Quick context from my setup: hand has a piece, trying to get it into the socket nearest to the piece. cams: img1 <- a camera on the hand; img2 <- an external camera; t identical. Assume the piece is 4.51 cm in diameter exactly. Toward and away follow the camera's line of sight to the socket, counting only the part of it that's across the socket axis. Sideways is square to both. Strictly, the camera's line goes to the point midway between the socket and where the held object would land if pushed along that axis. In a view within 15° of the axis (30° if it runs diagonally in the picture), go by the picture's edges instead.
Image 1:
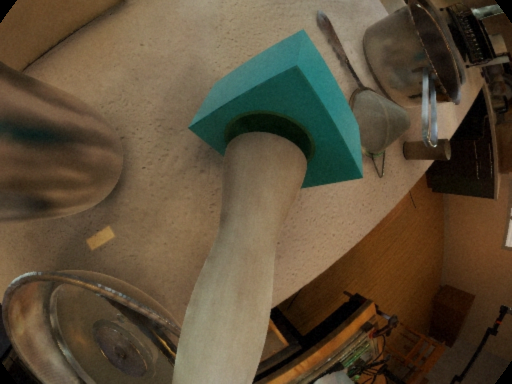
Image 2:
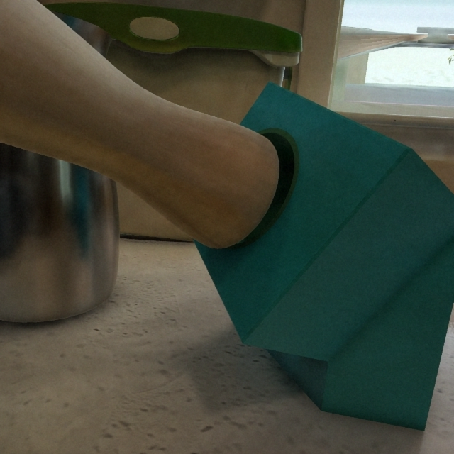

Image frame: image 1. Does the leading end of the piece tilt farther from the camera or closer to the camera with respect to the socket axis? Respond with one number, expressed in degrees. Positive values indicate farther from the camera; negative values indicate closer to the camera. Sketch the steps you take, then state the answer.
If it were straight, the piece would be seen about 54° from end-on
It's seen about 55° from end-on
Its tail end leans 55 - 54 = 1° farther from the camera, so its leading end points closer to the camera
So: -1
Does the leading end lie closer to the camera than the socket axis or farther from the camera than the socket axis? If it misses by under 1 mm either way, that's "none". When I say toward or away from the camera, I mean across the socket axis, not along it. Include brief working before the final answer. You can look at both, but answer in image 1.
Image 1: leading end at (266, 156), socket at (268, 145)
Image 2: leading end at (237, 193), socket at (246, 187)
Let g be the gap along the axis, d the offset away from image 1's camera, and s the offset to the right in image 1
s ≈ 0.5 mm
In image 1 it looks 6.2 mm out along the axis: 0.77 g + 0.63 d = 6.2
In image 2 it looks 1.6 mm out along the axis: 0.82 g - 0.31 d - 0.48 s = 1.6
Solving: g = 4.1 mm, d = 4.9 mm
So: farther
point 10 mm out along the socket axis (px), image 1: (265, 160)
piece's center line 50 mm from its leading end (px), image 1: (244, 245)
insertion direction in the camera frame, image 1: [0.22, -0.87, 0.44]
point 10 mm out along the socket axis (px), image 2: (227, 176)
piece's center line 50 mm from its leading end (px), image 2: (113, 127)
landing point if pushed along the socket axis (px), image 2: (245, 198)
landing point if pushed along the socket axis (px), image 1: (268, 151)
